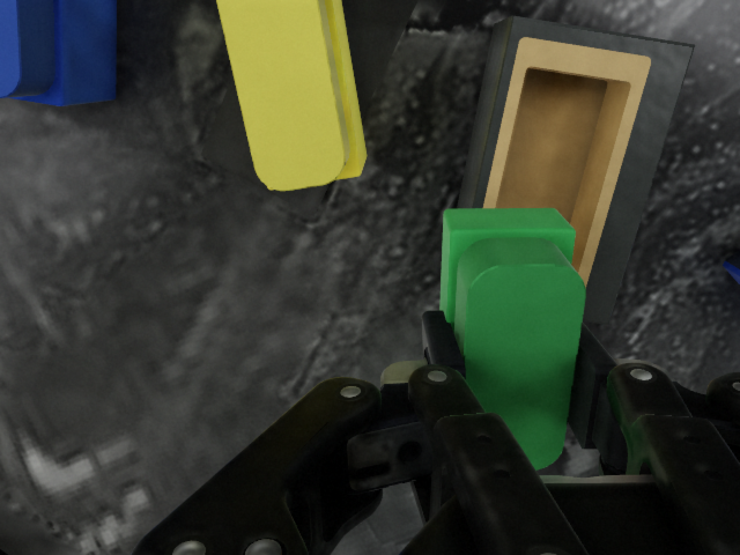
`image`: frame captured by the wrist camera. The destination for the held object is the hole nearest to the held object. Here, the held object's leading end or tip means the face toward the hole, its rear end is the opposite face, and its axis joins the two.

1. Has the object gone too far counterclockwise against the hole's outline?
Yes
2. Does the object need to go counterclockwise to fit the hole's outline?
No
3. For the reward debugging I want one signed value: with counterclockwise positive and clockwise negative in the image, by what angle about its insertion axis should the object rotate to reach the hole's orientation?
-9.1°
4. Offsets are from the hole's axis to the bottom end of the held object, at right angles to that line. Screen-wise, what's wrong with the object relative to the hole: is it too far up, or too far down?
It's too far down on the screen.
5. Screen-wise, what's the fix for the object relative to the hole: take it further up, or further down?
Take it further up on the screen.
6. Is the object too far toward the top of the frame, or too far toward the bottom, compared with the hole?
Too far toward the bottom
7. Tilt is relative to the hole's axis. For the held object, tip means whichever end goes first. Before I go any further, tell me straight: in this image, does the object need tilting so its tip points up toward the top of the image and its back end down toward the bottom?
No
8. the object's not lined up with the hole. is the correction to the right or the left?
to the right
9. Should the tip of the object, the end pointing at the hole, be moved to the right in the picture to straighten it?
Yes
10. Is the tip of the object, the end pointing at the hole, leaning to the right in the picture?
No
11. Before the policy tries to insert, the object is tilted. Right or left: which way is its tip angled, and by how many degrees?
Left, 2.1 degrees
